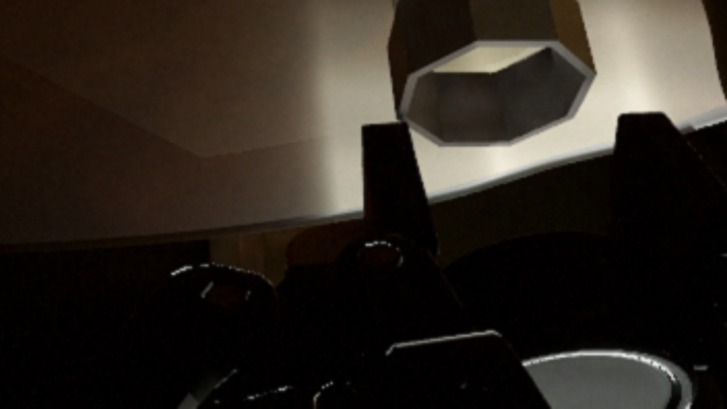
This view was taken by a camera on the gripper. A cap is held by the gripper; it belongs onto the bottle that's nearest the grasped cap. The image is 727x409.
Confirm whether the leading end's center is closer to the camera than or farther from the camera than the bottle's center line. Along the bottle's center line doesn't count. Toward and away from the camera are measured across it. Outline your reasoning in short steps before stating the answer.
Leading end at (535, 300), bottle at (495, 97)
Gap along the axis ≈ 29.8 mm
Pushed straight on, it lands at (501, 121)
Its miss has a component of 25.2 px farther from the camera
Scale that way ≈ 3.46 px/mm
Offset = 25.2 / 3.46 = 7.3 mm
=> farther

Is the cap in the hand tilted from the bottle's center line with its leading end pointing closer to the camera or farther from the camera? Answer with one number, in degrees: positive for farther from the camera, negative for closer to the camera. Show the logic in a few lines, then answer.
Leading end at (535, 300)
10 mm back along its center line: (549, 364)
If it were straight, that would be at (548, 369)
The difference has a component of 3.5 px closer to the camera
At about 2.44 px/mm, that's 3.5 / 2.44 = 1.4 mm
Its back end leans asin(1.4 / 10) = 8° that way, so its leading end points farther from the camera
=> 8
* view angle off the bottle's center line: 57 deg
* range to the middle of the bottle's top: 16.4 cm
